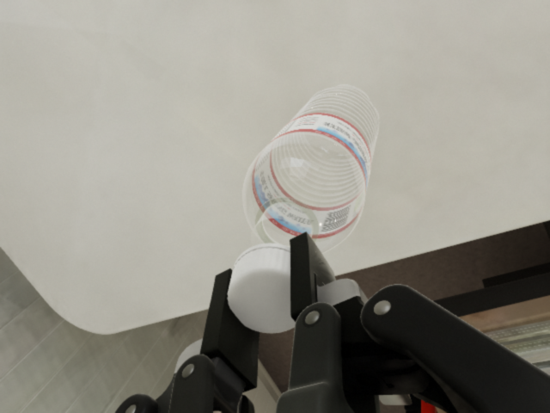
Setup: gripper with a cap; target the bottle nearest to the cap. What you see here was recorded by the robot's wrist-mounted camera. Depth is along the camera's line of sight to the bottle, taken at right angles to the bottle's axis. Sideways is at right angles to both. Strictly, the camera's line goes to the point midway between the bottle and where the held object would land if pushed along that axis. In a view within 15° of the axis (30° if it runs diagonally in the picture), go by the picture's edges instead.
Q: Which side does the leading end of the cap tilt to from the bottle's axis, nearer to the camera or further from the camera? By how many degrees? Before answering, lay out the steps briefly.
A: Leading end at (271, 276)
10 mm back along its center line: (269, 293)
If it were straight, that would be at (262, 293)
The difference has a component of 2.5 px nearer to the camera
At about 2.17 px/mm, that's 2.5 / 2.17 = 1.2 mm
Its rear end leans asin(1.2 / 10) = 7° that way, so its leading end points further from the camera
So: further, 7 degrees
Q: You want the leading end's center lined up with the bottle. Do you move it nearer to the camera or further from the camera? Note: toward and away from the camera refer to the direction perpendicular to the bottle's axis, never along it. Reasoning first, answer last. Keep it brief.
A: Leading end at (271, 276), bottle at (286, 227)
Gap along the axis ≈ 39.6 mm
Pushed straight on, it lands at (297, 223)
Its miss has a component of 8.9 px nearer to the camera
Scale that way ≈ 1.86 px/mm
Offset = 8.9 / 1.86 = 4.8 mm
So: further
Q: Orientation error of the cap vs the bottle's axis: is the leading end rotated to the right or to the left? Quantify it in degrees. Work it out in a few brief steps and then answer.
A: Leading end at (271, 276)
10 mm back along its center line: (269, 293)
If it were straight, that would be at (262, 293)
The difference has a component of 5.7 px to the right
At about 2.94 px/mm, that's 5.7 / 2.94 = 1.9 mm
Its rear end leans asin(1.9 / 10) = 11° that way, so its leading end points to the left
So: left, 11 degrees
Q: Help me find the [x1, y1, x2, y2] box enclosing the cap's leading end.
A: [232, 243, 310, 306]
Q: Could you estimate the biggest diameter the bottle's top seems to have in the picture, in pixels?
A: 65 px
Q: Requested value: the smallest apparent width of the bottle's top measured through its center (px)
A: 54 px
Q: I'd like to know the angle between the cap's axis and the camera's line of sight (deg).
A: 36 degrees
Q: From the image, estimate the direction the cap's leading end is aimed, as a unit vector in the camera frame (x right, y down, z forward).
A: [0.06, -0.44, 0.90]
